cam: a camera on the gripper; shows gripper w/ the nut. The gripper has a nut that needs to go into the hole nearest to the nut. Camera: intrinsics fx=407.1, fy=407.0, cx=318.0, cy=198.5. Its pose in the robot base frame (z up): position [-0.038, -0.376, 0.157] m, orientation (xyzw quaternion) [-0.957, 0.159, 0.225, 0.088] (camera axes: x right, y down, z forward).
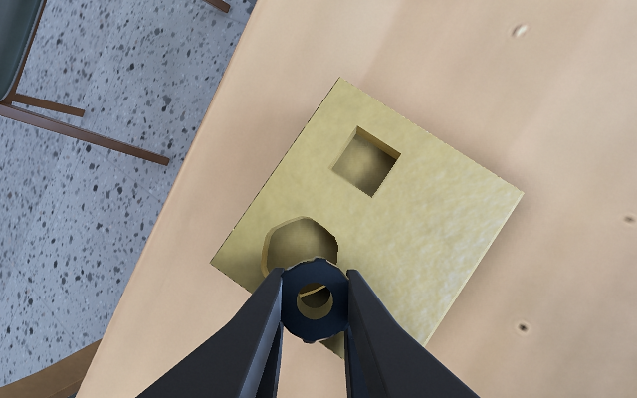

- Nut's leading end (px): (314, 292)
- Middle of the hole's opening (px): (299, 256)
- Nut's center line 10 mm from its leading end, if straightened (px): (312, 296)
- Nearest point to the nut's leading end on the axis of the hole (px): (298, 256)
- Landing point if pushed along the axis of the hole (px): (315, 291)
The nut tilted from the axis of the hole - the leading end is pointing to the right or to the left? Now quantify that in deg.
4° left
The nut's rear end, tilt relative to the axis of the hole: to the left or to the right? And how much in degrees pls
4° right
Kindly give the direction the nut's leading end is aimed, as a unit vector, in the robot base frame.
[-0.44, 0.16, -0.88]
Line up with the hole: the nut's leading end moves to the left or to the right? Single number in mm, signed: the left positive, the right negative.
4.9
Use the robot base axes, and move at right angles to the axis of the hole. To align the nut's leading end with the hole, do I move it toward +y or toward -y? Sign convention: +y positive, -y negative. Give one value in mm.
11.2
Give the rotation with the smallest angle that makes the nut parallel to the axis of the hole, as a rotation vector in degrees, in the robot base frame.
[-3, -3, 1]
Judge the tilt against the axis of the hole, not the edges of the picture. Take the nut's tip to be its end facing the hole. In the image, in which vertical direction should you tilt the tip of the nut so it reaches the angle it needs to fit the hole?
Down
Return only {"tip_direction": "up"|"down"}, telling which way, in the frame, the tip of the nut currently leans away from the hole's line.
{"tip_direction": "up"}
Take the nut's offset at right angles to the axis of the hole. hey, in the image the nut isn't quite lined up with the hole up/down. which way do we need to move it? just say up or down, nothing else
up
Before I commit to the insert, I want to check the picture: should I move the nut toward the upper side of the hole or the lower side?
Move it toward the upper side in the picture.
